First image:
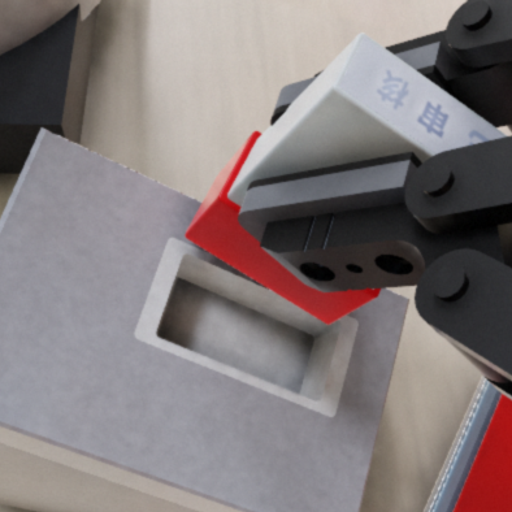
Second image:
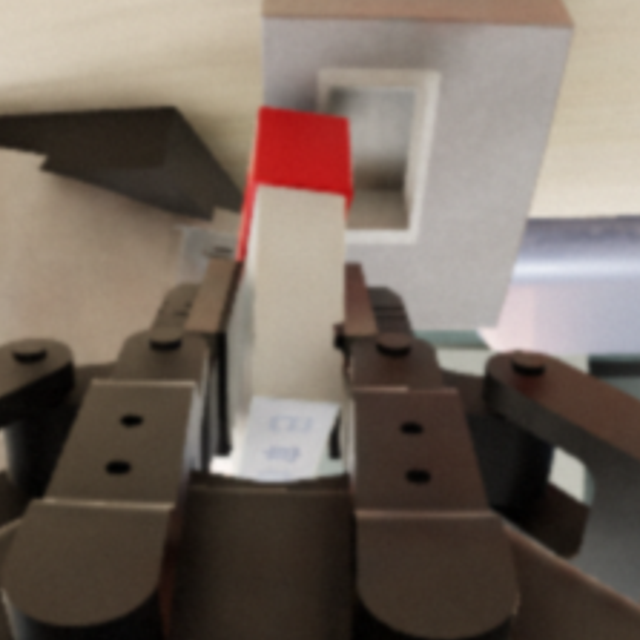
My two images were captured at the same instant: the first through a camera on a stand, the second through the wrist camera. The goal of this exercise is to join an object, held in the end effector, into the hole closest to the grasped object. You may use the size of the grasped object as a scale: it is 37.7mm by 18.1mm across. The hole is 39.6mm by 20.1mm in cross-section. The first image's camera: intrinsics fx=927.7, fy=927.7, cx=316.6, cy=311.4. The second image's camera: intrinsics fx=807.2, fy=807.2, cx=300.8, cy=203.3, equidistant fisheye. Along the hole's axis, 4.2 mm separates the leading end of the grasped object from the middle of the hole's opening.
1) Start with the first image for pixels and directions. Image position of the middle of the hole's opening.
[253, 328]

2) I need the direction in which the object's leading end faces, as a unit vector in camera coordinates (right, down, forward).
[-0.43, 0.27, 0.86]

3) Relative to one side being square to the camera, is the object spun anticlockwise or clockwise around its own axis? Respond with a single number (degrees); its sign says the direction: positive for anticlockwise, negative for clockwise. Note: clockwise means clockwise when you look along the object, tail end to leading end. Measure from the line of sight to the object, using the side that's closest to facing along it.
21

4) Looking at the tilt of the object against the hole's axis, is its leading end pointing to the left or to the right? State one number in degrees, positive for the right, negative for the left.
1

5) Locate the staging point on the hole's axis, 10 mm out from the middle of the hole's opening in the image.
[271, 316]

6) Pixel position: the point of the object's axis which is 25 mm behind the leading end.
[323, 208]

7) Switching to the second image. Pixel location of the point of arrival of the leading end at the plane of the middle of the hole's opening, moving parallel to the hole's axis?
[290, 169]

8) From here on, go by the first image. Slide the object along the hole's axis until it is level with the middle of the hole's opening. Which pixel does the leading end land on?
[266, 255]

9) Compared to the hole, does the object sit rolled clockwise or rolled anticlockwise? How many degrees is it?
9° clockwise

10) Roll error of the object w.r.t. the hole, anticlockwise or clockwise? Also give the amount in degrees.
9° clockwise

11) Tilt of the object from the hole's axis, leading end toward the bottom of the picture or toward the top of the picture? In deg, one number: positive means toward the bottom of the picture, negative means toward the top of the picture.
1

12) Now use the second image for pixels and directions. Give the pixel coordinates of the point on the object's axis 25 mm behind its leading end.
[287, 269]

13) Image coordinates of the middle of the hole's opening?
[372, 163]

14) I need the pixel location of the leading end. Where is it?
[290, 182]

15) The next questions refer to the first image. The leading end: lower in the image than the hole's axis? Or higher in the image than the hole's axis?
Higher

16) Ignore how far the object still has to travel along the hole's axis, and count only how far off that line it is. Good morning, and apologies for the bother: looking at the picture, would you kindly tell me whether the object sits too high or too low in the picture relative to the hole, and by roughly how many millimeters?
Too high, by 17.3 mm

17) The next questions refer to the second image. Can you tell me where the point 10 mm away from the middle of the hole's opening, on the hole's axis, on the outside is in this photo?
[375, 194]

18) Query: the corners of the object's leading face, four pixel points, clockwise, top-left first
[259, 104], [349, 117], [316, 248], [238, 238]

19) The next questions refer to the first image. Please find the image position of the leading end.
[274, 249]
